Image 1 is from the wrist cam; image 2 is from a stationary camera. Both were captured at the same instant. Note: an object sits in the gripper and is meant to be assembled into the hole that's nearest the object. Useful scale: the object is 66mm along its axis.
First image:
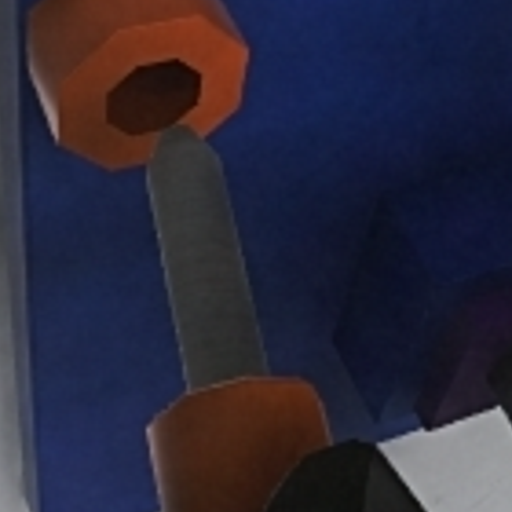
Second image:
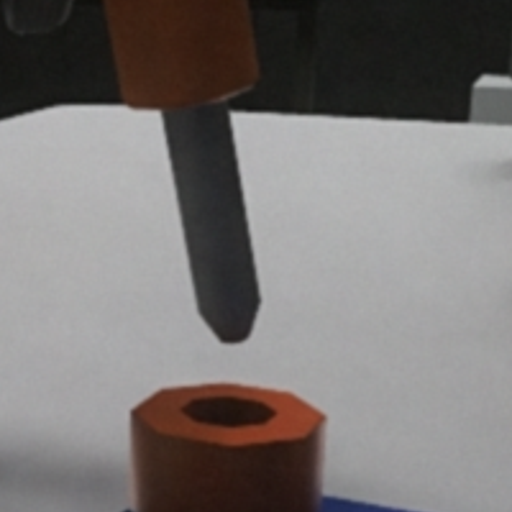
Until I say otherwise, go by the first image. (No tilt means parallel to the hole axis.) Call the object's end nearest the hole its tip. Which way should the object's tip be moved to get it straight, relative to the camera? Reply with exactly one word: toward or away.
away
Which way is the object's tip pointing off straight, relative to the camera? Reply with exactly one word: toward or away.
toward
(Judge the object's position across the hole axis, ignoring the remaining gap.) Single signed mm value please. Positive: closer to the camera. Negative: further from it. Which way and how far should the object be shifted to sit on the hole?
-2.9
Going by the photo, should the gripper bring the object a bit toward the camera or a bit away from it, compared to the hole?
A bit away from the camera, 2.9 mm.
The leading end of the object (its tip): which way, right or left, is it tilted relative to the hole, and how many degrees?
Right, 12°
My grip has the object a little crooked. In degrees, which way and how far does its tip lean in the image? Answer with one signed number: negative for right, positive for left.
-12°
